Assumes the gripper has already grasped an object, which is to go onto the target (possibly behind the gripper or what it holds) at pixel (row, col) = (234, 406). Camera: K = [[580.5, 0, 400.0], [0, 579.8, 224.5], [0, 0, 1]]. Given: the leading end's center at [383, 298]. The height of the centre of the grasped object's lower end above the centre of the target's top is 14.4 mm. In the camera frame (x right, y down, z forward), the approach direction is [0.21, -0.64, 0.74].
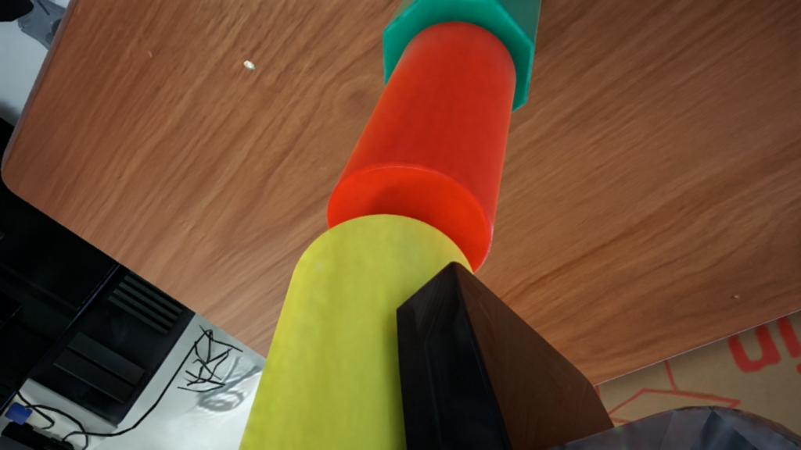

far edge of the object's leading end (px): [365, 374]
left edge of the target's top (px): [325, 208]
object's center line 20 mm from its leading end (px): [384, 375]
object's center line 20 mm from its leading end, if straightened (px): [349, 407]
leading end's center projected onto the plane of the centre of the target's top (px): [402, 240]
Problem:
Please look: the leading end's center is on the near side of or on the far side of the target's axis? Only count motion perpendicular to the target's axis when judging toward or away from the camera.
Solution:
far side
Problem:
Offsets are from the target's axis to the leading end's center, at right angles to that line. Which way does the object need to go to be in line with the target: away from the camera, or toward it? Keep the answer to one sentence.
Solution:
It needs to go toward the camera.
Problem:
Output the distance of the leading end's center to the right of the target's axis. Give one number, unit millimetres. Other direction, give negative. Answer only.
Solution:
-0.3
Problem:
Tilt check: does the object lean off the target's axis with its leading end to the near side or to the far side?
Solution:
far side
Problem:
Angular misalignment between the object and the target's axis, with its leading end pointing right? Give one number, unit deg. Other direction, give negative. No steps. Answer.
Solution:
-9
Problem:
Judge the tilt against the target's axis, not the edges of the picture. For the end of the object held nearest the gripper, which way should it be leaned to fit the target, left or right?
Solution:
left
